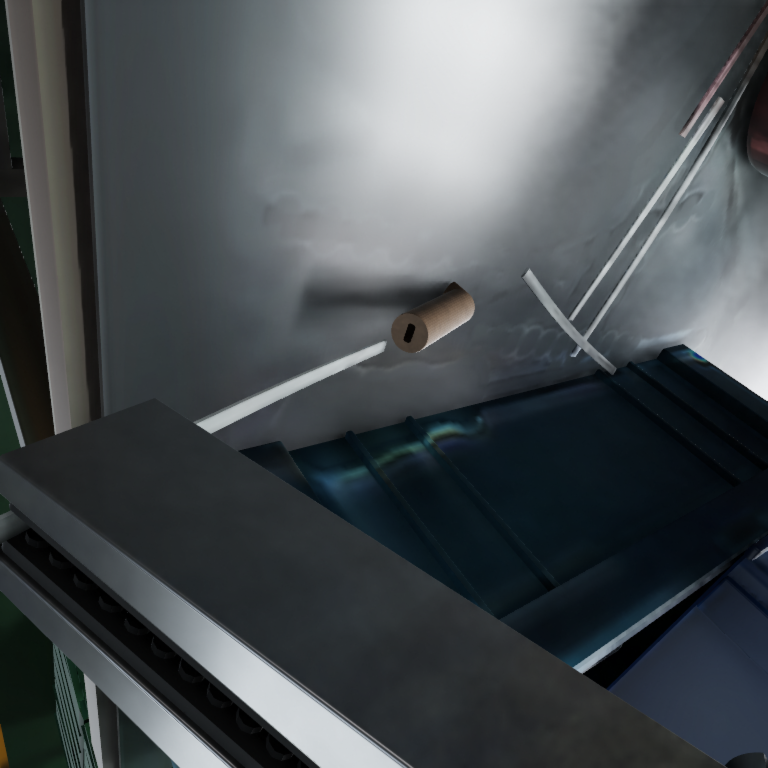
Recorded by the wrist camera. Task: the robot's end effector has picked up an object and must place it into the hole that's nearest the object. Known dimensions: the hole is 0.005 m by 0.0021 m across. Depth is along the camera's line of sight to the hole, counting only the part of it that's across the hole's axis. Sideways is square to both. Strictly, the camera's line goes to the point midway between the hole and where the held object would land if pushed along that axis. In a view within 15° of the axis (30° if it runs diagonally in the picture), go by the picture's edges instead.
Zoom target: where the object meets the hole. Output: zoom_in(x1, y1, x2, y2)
zoom_in(300, 280, 420, 400)
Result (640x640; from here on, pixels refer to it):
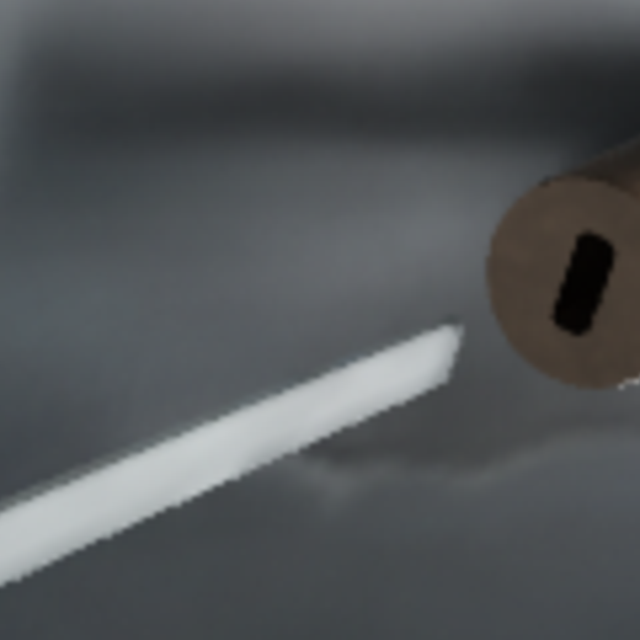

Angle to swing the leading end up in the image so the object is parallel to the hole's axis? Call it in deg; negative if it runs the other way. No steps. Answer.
1

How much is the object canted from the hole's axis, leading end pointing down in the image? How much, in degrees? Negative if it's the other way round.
1

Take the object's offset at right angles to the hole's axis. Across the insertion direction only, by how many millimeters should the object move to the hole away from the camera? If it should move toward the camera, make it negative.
-7 mm

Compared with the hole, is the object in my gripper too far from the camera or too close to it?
It's too far from the camera.

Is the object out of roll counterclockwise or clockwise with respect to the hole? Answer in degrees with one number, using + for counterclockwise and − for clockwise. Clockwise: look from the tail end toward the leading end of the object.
2

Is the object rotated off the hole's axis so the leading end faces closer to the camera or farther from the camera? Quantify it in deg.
4° farther

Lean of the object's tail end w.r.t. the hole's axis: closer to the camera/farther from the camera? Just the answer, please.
closer

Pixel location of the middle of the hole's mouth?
[583, 284]

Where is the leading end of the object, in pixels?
[446, 349]

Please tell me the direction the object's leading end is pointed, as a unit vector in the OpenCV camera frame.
[0.40, -0.25, 0.88]

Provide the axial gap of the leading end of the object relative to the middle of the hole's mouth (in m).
0.001

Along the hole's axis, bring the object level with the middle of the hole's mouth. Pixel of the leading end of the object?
[457, 343]
